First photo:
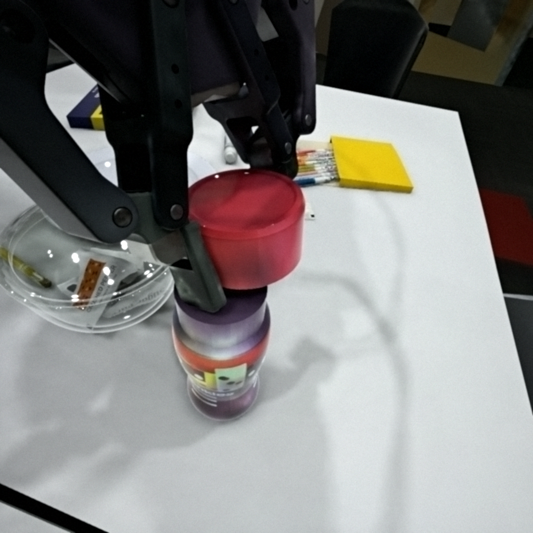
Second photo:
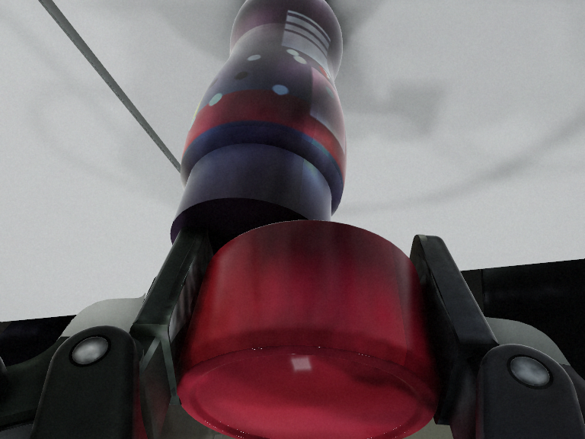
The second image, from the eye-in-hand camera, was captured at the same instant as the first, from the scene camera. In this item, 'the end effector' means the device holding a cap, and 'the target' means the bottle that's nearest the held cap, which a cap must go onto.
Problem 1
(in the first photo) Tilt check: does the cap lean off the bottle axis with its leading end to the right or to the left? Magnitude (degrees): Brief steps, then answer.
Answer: Leading end at (246, 248)
20 mm back along its center line: (243, 210)
If it were straight, that would be at (248, 213)
The difference has a component of 5.0 px to the left
At about 2.45 px/mm, that's 5.0 / 2.45 = 2.0 mm
Its back end leans asin(2.0 / 20) = 6° that way, so its leading end points to the right
So: right, 6°
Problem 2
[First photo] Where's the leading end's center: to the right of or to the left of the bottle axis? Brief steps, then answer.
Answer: Leading end at (246, 248), bottle at (221, 285)
Gap along the axis ≈ 11.3 mm
Pushed straight on, it lands at (245, 266)
Its miss has a component of 24.0 px to the right
Scale that way ≈ 2.17 px/mm
Offset = 24.0 / 2.17 = 11.1 mm
So: right
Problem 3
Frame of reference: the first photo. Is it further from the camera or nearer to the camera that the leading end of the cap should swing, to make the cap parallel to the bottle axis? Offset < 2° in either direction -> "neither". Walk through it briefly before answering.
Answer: Leading end at (246, 248)
20 mm back along its center line: (243, 210)
If it were straight, that would be at (248, 213)
The difference has a component of 3.0 px further from the camera
At about 1.49 px/mm, that's 3.0 / 1.49 = 2.0 mm
Its back end leans asin(2.0 / 20) = 6° that way, so its leading end points nearer to the camera
So: further
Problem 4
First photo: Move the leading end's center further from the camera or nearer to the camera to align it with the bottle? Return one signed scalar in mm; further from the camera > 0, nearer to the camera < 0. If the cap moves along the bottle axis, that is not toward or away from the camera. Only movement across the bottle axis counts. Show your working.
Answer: The first photo: leading end at (246, 248), bottle at (221, 285)
The second photo: leading end at (309, 294), bottle at (249, 250)
Let g be the gap along the axis, d the offset away from the first photo's camera, and s the offset to the right in the first photo
s ≈ 11.1 mm
In the first photo it looks 16.0 mm out along the axis: 0.65 g + 0.76 d - 0.04 s = 16.0
In the second photo it looks 8.1 mm out along the axis: 0.84 g - 0.42 d + 0.33 s = 8.1
Solving: g = 11.3 mm, d = 12.0 mm
So: -12.0
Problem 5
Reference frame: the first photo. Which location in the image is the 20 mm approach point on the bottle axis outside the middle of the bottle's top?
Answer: (220, 253)
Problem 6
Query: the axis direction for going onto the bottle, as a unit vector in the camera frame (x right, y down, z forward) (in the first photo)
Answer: [-0.08, 0.69, 0.72]
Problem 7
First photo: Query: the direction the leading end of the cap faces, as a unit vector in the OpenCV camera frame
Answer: [0.03, 0.76, 0.65]
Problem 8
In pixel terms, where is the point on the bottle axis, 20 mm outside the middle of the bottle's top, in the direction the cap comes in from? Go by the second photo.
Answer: (236, 322)
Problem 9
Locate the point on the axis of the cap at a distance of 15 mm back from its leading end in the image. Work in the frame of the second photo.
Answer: (306, 352)
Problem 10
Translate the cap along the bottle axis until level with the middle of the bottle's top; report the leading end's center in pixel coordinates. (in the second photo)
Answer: (311, 255)
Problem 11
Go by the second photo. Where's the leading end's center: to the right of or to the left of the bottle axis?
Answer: right
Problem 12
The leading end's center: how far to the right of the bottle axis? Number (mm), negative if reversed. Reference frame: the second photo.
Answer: 16.3
